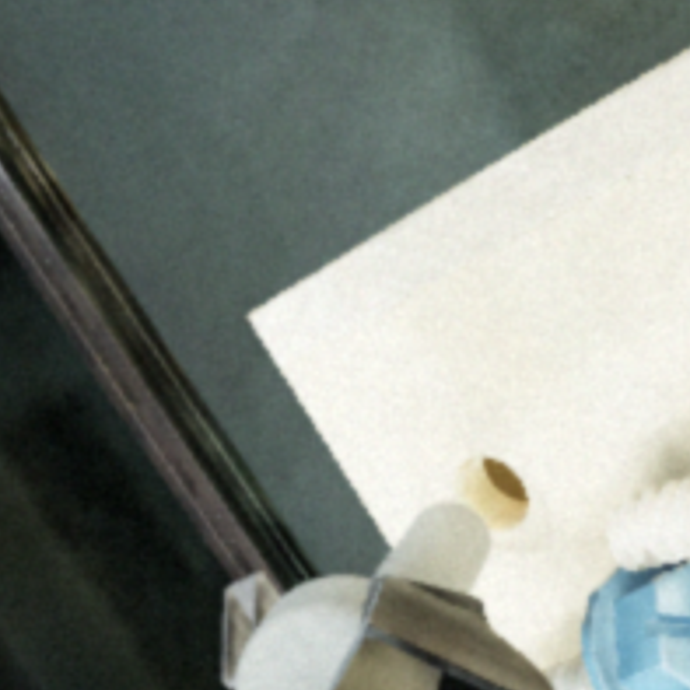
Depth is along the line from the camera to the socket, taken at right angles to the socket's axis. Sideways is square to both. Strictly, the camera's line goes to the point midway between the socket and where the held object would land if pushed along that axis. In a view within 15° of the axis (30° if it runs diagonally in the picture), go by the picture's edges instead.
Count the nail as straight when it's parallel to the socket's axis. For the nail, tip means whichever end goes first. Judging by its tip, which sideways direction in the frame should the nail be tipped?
Right
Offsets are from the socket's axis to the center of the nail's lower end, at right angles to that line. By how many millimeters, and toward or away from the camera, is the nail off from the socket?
4.1 mm toward the camera.
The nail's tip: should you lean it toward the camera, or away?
toward
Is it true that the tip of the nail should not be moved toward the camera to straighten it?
No
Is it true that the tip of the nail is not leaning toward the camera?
Yes
